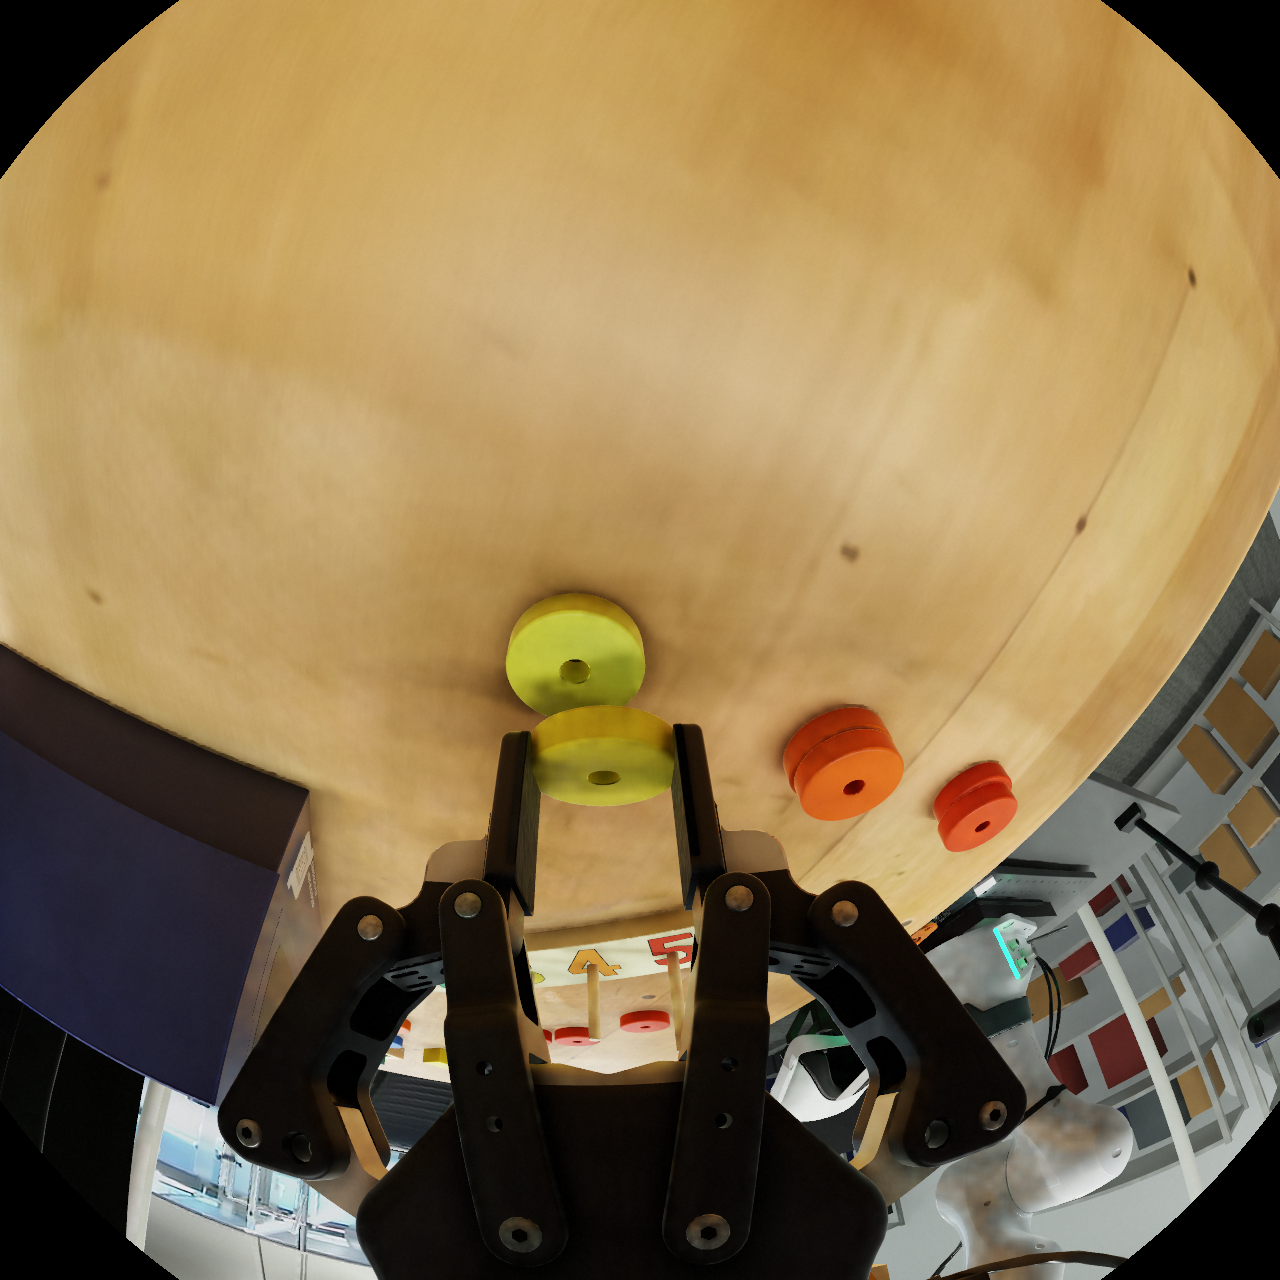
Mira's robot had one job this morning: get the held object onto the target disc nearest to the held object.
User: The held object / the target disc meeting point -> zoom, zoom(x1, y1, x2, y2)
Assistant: zoom(420, 550, 780, 910)
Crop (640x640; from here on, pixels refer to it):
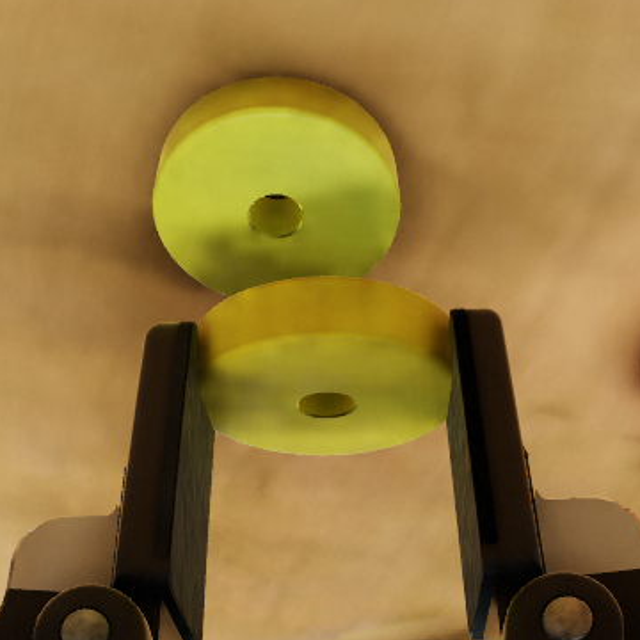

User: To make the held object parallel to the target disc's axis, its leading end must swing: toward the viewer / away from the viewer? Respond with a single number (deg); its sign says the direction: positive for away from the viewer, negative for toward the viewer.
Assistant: +15

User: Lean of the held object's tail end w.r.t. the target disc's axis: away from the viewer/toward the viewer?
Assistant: Away

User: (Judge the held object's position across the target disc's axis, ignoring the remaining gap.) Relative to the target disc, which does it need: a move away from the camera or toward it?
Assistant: toward

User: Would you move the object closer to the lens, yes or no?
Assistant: Yes

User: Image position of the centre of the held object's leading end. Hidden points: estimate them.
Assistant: x=325, y=345

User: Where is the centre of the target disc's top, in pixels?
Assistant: x=275, y=216

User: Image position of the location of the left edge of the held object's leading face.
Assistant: x=193, y=344

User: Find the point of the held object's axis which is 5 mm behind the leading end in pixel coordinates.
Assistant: x=326, y=377

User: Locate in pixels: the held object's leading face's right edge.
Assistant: x=456, y=343

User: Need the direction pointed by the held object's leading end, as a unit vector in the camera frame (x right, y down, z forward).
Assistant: [-0.06, -0.77, 0.64]

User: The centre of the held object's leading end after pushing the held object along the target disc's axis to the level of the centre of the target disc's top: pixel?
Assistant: x=323, y=272
